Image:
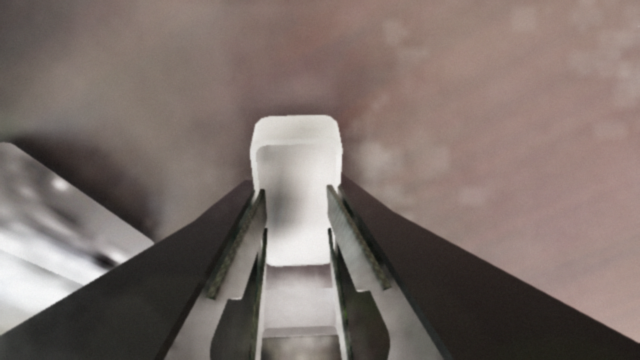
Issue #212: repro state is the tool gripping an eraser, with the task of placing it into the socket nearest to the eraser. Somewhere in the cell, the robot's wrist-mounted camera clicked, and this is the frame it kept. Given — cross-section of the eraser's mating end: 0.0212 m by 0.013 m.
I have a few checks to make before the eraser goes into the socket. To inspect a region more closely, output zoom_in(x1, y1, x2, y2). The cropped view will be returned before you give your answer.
zoom_in(150, 10, 500, 360)
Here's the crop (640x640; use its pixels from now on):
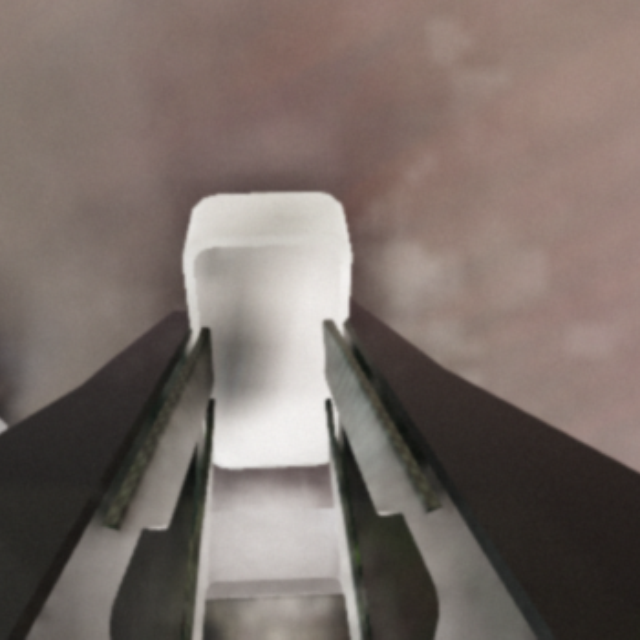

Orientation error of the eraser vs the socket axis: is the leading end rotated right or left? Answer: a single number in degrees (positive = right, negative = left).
1

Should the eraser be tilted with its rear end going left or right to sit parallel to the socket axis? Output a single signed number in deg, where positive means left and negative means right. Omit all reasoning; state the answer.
-1

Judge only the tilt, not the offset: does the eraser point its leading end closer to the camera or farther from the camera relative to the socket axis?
Farther

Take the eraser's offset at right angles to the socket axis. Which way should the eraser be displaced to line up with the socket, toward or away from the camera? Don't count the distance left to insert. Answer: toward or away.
toward

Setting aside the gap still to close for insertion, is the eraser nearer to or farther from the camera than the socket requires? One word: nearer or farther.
farther

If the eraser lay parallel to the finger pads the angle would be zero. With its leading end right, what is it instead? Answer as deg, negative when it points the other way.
1
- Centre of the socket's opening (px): (274, 550)
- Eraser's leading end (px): (273, 440)
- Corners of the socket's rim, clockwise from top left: (200, 512), (346, 507), (358, 593), (191, 599)
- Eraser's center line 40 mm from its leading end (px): (265, 227)
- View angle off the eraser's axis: 43 degrees
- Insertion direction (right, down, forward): [-0.03, 0.85, 0.53]
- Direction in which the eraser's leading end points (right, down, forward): [-0.01, 0.81, 0.59]
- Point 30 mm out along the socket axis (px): (274, 398)
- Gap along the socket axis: 8.3 mm
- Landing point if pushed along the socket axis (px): (273, 476)
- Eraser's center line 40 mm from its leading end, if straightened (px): (272, 218)
